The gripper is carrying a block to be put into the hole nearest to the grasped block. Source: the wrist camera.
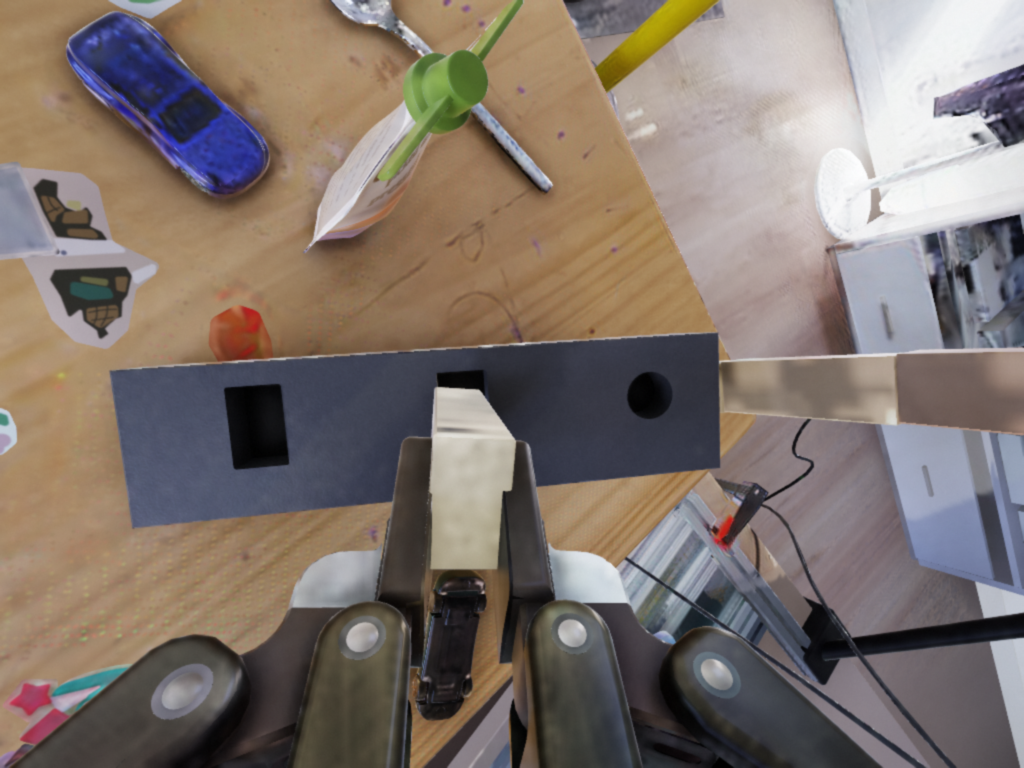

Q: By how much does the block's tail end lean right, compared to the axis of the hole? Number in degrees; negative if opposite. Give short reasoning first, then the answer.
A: Leading end at (455, 425)
50 mm back along its center line: (463, 468)
If it were straight, that would be at (460, 464)
The difference has a component of 3.0 px right
At about 4.33 px/mm, that's 3.0 / 4.33 = 0.7 mm
Its tail end leans asin(0.7 / 50) = 1° that way, so its leading end points left
Answer: 1
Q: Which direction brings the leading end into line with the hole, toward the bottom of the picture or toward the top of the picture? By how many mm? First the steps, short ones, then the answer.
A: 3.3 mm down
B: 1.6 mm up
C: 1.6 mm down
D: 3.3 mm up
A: Leading end at (455, 425), hole at (464, 410)
Gap along the axis ≈ 10.9 mm
Pushed straight in, it lands at (454, 419)
Its miss has a component of 9.2 px toward the bottom of the picture
Scale that way ≈ 2.79 px/mm
Offset = 9.2 / 2.79 = 3.3 mm
Answer: D
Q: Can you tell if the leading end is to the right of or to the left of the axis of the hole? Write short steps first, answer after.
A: Leading end at (455, 425), hole at (464, 410)
Gap along the axis ≈ 10.9 mm
Pushed straight in, it lands at (454, 419)
Its miss has a component of 10.2 px left
Scale that way ≈ 2.83 px/mm
Offset = 10.2 / 2.83 = 3.6 mm
Answer: left
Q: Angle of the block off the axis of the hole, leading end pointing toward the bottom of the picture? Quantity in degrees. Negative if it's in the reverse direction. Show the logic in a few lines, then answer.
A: Leading end at (455, 425)
50 mm back along its center line: (463, 468)
If it were straight, that would be at (460, 464)
The difference has a component of 5.1 px toward the bottom of the picture
At about 4.22 px/mm, that's 5.1 / 4.22 = 1.2 mm
Its tail end leans asin(1.2 / 50) = 1° that way, so its leading end points toward the top of the picture
Answer: -1
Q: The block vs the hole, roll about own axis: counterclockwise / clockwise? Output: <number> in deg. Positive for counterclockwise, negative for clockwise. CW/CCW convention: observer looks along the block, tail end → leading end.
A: -8
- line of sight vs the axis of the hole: 9°
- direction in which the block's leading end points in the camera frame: [-0.16, -0.12, 0.98]
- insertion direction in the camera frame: [-0.14, -0.10, 0.99]
